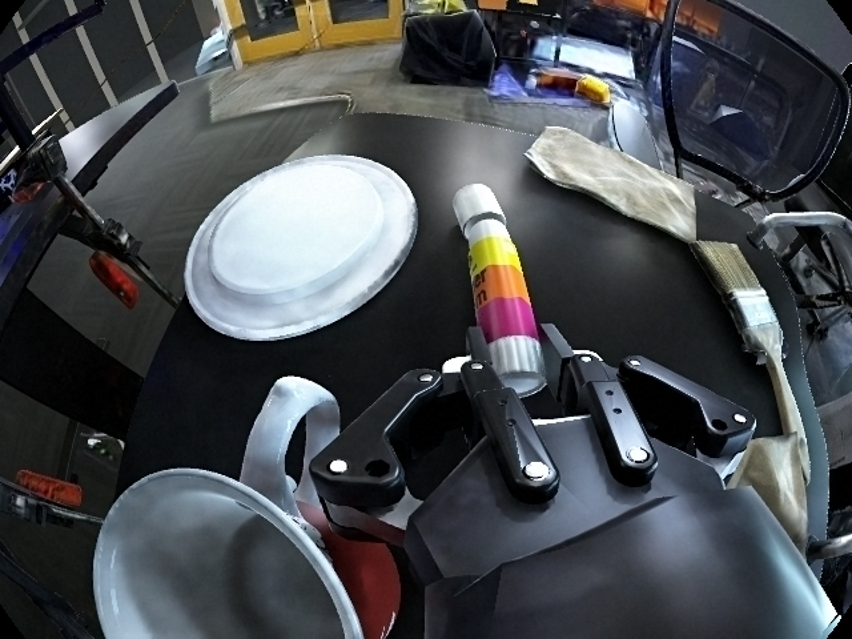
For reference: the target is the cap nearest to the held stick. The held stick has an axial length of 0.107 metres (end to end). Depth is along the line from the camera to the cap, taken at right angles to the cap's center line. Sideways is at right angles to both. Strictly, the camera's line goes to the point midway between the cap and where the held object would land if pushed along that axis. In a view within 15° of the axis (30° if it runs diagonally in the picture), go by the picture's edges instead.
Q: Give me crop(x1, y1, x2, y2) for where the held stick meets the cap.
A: crop(420, 180, 620, 380)
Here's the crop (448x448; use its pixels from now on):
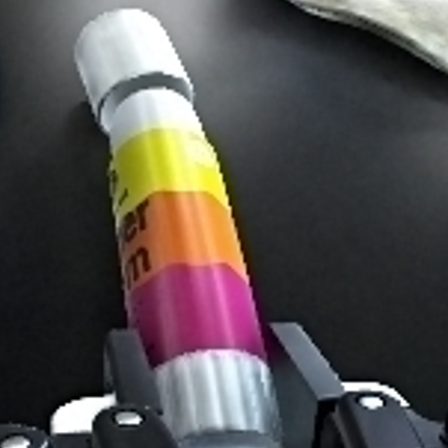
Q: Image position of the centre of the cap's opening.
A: [145, 107]
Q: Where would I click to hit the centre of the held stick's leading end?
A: [152, 120]
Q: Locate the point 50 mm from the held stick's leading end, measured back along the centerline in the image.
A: [179, 251]
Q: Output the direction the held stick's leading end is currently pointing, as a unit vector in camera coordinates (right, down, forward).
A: [-0.01, -0.80, 0.60]
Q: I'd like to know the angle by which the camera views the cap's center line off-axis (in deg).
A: 48°
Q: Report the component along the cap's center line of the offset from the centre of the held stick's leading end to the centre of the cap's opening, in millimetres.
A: 8 mm
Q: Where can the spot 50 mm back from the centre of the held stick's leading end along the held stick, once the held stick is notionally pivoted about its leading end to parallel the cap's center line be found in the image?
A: [208, 260]
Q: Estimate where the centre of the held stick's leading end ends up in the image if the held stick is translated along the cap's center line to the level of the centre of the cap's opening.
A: [144, 101]
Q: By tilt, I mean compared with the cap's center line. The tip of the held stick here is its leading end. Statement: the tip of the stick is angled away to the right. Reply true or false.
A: true
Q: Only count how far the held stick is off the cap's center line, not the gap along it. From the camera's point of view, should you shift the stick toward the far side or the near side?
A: The far side
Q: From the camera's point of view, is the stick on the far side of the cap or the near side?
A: The near side
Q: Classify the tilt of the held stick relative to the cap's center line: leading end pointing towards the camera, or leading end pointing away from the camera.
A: away
